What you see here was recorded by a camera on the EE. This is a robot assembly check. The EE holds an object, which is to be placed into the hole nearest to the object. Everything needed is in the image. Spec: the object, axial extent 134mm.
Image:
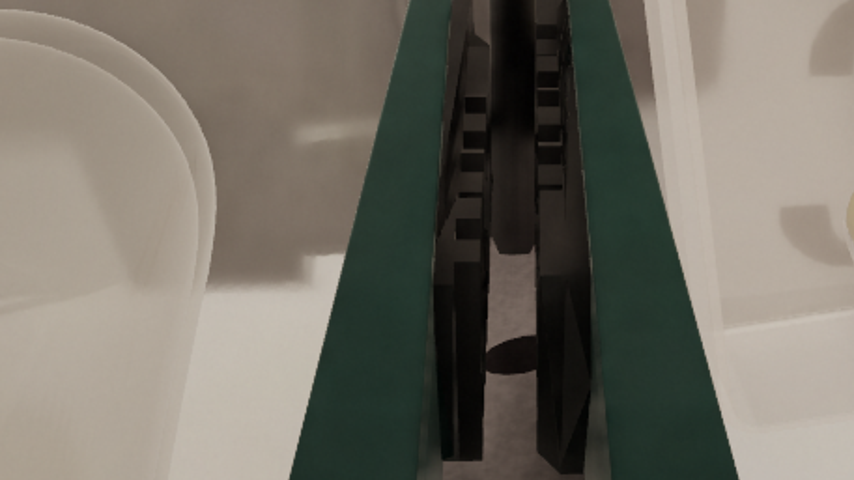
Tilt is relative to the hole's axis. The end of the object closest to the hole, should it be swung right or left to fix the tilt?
It should be swung right.
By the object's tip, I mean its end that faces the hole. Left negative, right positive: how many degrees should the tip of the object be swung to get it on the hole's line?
9.0°
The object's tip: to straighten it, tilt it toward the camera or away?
Away, by 7.7°.
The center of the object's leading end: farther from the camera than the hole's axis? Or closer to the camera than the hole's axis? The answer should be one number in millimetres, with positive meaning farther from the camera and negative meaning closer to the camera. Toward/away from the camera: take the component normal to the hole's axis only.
+7.6
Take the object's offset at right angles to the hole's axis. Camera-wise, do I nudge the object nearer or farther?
nearer
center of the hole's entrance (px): (523, 354)
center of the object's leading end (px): (515, 253)
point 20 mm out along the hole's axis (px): (497, 218)
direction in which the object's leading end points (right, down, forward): [-0.01, 0.96, 0.29]
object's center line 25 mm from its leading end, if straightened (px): (482, 77)
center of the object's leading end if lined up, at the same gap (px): (512, 295)
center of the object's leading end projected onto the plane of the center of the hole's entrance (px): (525, 310)
